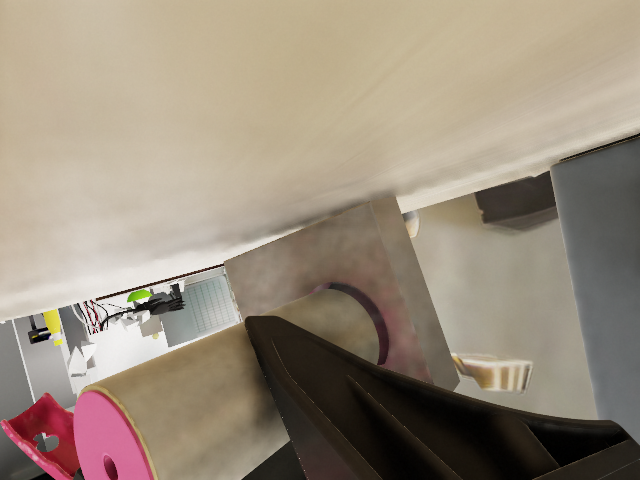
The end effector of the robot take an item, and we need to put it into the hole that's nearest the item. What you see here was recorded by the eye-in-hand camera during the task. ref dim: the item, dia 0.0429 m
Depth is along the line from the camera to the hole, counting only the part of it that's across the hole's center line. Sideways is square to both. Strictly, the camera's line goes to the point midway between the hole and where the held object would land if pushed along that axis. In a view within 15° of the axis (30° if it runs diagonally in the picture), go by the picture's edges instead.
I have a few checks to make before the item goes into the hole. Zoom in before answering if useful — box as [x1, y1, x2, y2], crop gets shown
[70, 100, 450, 480]
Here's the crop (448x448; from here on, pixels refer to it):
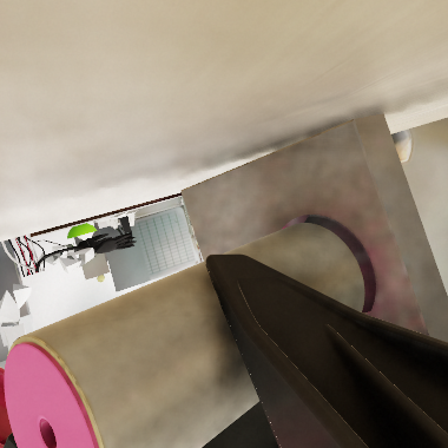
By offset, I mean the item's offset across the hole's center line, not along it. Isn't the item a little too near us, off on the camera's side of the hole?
No
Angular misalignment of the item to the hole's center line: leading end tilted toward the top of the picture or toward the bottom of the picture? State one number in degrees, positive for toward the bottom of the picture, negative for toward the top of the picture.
1
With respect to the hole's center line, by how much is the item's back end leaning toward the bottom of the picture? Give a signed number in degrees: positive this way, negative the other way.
-1
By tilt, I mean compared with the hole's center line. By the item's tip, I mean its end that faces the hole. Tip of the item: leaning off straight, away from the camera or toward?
Toward
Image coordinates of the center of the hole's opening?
(320, 273)
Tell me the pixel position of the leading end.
(315, 278)
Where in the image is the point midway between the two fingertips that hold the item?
(203, 306)
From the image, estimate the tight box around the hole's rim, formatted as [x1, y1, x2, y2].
[272, 214, 375, 332]
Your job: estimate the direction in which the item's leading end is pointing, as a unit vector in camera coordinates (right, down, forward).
[0.60, -0.15, 0.78]
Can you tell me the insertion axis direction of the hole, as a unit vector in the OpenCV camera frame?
[0.57, -0.16, 0.80]
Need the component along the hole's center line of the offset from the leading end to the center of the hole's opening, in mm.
1.4
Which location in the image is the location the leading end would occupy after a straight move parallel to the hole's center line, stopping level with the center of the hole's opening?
(317, 277)
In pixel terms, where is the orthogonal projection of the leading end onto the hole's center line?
(318, 275)
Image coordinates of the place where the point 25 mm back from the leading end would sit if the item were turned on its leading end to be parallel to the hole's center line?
(274, 304)
